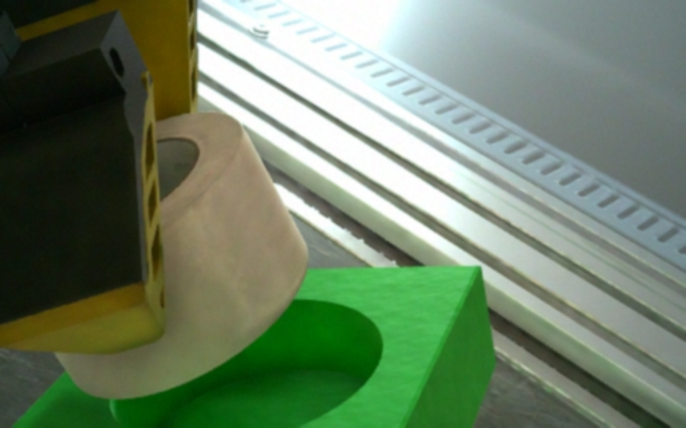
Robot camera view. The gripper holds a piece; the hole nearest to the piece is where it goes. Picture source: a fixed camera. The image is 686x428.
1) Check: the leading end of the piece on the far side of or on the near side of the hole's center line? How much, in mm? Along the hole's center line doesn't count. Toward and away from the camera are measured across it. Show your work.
Leading end at (188, 306), hole at (246, 365)
Gap along the axis ≈ 11.9 mm
Pushed straight in, it lands at (199, 347)
Its miss has a component of 29.7 px to the far side
Scale that way ≈ 1.89 px/mm
Offset = 29.7 / 1.89 = 15.7 mm
Final answer: far side, 15.7 mm
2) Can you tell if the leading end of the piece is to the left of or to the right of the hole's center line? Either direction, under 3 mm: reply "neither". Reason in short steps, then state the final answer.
Leading end at (188, 306), hole at (246, 365)
Gap along the axis ≈ 11.9 mm
Pushed straight in, it lands at (199, 347)
Its miss has a component of 40.6 px left
Scale that way ≈ 4.06 px/mm
Offset = 40.6 / 4.06 = 10.0 mm
Final answer: left
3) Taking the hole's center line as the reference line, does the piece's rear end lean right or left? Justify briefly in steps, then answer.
Leading end at (188, 306)
10 mm back along its center line: (170, 275)
If it were straight, that would be at (179, 271)
The difference has a component of 10.2 px left
At about 4.11 px/mm, that's 10.2 / 4.11 = 2.5 mm
Its rear end leans asin(2.5 / 10) = 14° that way, so its leading end points right
Final answer: left
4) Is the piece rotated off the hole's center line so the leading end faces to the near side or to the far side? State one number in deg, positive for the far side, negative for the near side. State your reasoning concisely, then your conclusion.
Leading end at (188, 306)
10 mm back along its center line: (170, 275)
If it were straight, that would be at (179, 271)
The difference has a component of 0.9 px to the near side
At about 1.61 px/mm, that's 0.9 / 1.61 = 0.6 mm
Its rear end leans asin(0.6 / 10) = 3° that way, so its leading end points to the far side
Final answer: 3
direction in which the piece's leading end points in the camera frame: [0.40, 0.80, 0.45]
